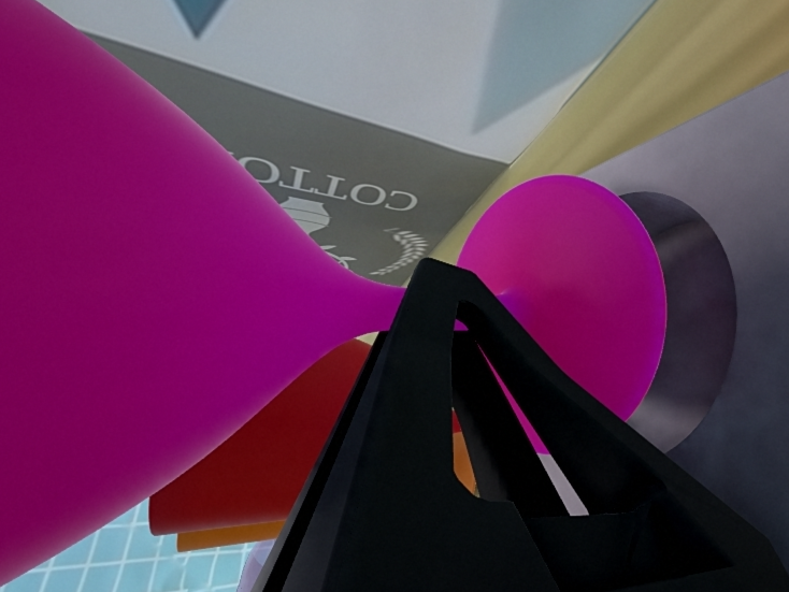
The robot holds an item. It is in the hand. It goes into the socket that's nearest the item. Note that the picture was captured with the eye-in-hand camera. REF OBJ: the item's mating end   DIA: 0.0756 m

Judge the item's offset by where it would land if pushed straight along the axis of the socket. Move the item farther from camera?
No
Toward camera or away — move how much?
3 mm toward the camera.
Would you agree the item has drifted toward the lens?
No
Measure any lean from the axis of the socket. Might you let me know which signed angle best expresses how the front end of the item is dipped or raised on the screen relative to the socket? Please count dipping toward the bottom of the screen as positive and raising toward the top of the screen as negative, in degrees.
-4.8°
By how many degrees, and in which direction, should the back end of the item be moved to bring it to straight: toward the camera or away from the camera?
14.5°, away from the camera
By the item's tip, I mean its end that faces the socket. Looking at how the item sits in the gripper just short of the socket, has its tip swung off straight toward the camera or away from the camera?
Its tip has swung 14.5° away from the camera.
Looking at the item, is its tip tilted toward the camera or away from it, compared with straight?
away
